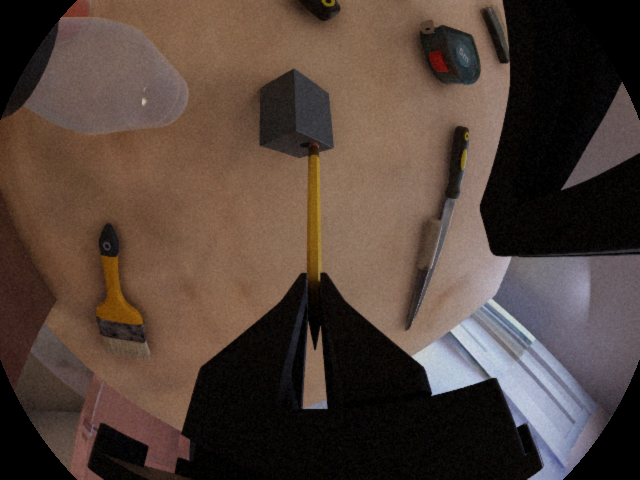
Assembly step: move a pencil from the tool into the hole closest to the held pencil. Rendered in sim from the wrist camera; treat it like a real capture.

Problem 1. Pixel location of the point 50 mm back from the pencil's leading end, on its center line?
(313, 200)
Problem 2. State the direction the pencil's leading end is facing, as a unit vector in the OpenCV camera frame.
[-0.02, -0.91, 0.42]
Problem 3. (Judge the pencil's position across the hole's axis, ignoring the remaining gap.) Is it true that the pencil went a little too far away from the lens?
No
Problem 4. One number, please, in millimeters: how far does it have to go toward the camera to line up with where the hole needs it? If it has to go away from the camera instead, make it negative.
-9 mm
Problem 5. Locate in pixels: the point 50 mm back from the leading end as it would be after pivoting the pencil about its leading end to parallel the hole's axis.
(318, 212)
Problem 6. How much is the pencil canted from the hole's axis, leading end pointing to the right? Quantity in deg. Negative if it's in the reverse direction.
2.9
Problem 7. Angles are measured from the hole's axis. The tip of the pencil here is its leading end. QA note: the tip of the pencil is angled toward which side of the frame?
Right
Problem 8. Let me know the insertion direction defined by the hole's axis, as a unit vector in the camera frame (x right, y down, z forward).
[-0.07, -1.00, -0.02]
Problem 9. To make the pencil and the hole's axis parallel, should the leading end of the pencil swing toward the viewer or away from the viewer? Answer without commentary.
Toward
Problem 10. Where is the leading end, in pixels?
(313, 145)
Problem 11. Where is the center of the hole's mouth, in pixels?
(306, 145)
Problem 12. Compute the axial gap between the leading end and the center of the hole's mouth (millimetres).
4 mm
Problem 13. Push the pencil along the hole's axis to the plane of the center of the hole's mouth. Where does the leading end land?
(313, 139)
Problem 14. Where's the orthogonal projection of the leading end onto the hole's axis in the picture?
(306, 150)
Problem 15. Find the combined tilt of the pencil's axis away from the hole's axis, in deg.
26.7 deg
